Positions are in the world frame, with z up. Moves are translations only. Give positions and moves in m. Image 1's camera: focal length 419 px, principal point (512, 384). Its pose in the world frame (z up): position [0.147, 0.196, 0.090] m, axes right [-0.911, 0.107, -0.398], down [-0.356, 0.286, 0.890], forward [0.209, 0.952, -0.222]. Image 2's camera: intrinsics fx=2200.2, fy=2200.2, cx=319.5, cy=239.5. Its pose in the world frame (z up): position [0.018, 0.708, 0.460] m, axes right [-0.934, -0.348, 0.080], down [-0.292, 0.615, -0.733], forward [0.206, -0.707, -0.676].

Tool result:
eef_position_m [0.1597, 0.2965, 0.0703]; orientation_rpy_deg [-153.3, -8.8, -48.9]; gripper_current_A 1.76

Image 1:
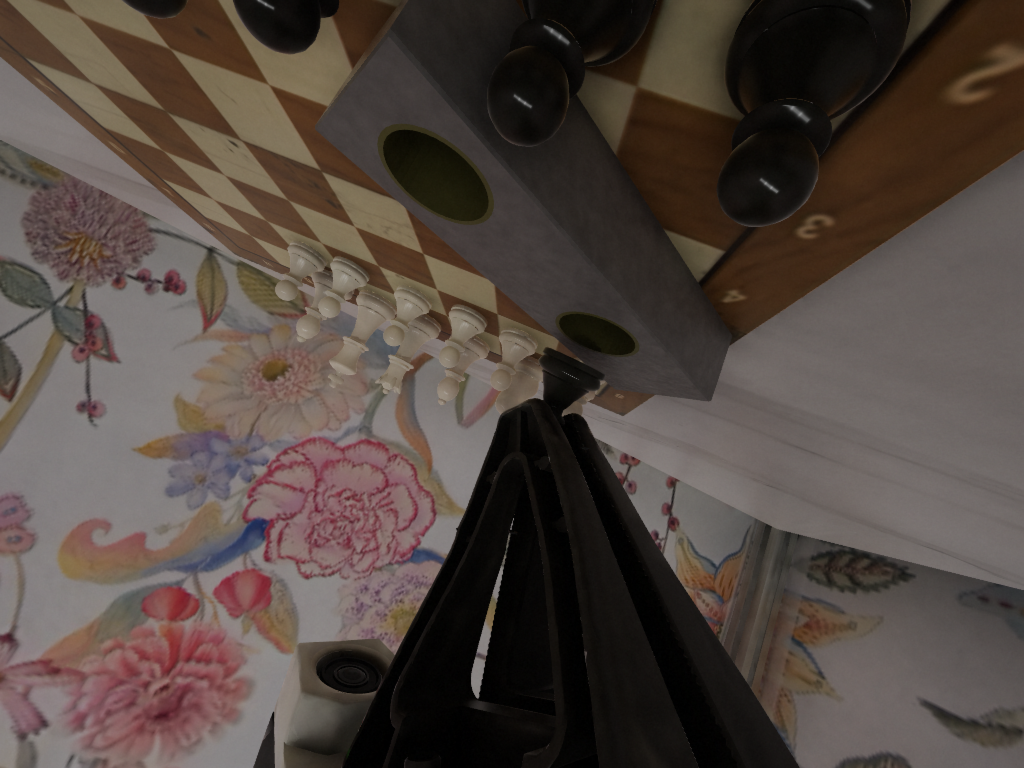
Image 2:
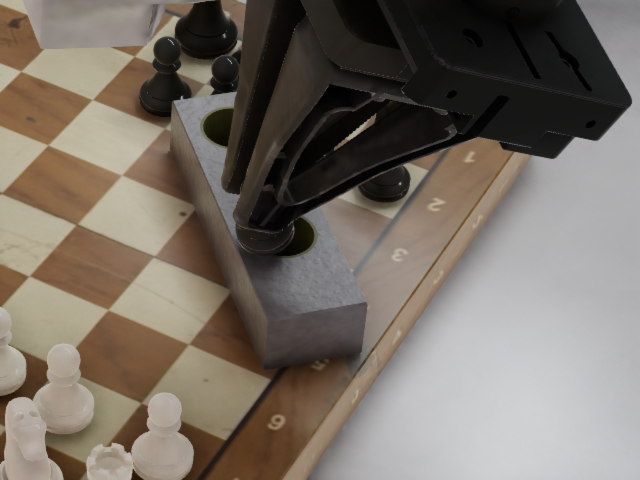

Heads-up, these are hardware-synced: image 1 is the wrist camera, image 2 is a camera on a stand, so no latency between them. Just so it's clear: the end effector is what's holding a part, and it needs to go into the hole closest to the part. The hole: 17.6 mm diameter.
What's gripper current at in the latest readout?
1.76 A

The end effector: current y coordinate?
0.2965

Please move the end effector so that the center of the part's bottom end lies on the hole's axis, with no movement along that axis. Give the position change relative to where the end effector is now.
[-0.0027, -0.0063, 0.0000]

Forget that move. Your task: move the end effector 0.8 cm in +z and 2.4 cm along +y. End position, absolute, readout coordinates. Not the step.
[0.1597, 0.3205, 0.0783]
